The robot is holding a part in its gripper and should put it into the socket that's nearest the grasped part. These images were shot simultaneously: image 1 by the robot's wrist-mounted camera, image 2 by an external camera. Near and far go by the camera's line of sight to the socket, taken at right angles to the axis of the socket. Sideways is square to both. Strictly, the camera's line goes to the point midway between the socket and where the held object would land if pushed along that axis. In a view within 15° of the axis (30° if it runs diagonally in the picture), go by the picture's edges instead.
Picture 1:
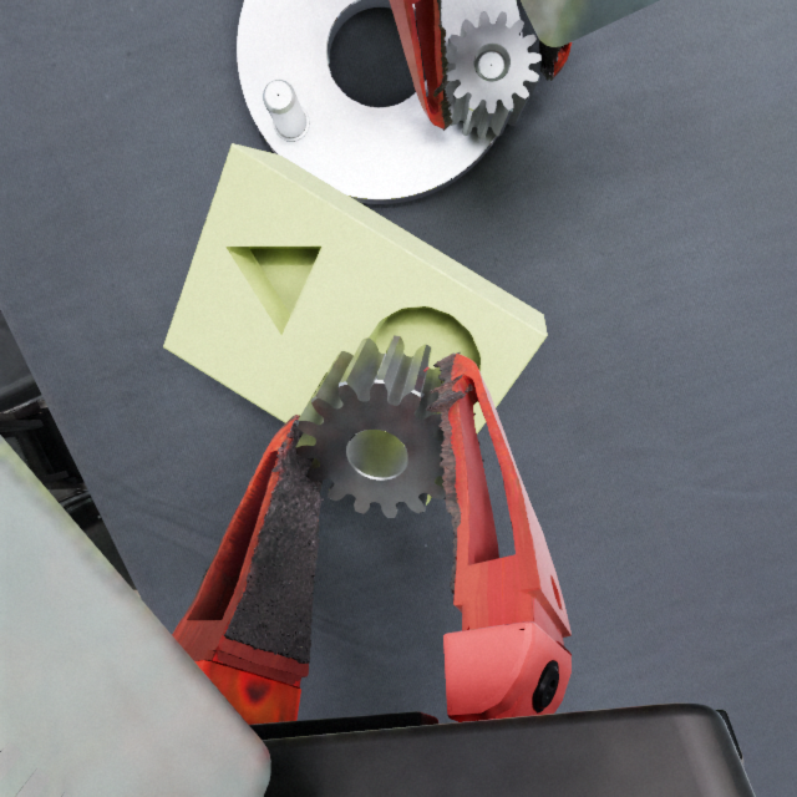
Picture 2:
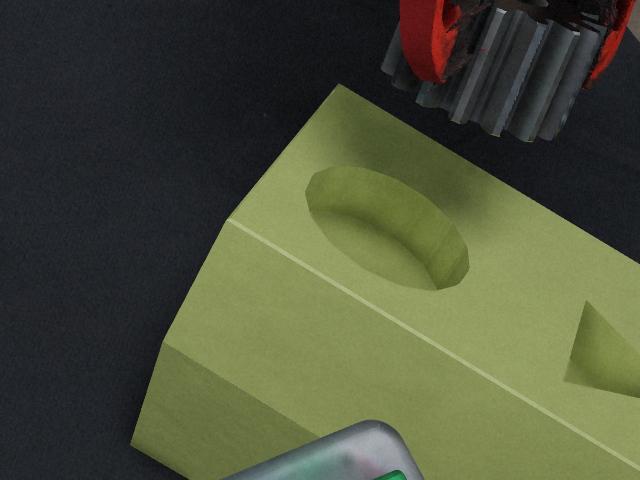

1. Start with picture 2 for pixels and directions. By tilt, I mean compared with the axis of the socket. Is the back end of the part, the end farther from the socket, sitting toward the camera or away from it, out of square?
Away from it
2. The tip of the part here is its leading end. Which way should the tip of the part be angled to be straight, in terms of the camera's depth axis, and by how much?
Away from the camera, 7.7°
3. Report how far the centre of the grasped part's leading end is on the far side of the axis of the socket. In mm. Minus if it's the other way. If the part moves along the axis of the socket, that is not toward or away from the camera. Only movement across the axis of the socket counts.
0
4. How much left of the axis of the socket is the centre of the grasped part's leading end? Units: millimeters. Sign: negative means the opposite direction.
-1
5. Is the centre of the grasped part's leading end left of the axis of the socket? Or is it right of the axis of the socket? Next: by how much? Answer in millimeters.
1 mm right
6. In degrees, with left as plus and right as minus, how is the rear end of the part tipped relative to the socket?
+8.9°
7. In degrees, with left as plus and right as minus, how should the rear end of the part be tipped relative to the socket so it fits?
-8.9°
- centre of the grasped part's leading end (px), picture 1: (394, 402)
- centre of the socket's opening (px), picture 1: (420, 366)
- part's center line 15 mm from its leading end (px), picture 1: (384, 431)
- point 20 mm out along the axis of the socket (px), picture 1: (408, 383)
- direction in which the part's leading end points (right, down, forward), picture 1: [0.16, -0.52, 0.84]
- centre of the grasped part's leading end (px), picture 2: (470, 97)
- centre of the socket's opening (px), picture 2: (388, 225)
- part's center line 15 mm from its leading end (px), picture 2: (495, 35)
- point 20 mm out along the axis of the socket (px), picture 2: (428, 161)
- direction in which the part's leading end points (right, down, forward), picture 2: [-0.32, 0.85, 0.41]
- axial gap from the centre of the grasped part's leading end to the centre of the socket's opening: 39 mm
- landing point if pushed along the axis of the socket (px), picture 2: (390, 227)
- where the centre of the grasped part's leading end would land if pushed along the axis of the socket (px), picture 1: (419, 364)
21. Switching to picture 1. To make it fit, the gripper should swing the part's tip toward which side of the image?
Right
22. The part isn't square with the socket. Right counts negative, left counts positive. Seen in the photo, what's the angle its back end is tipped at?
-3.9°
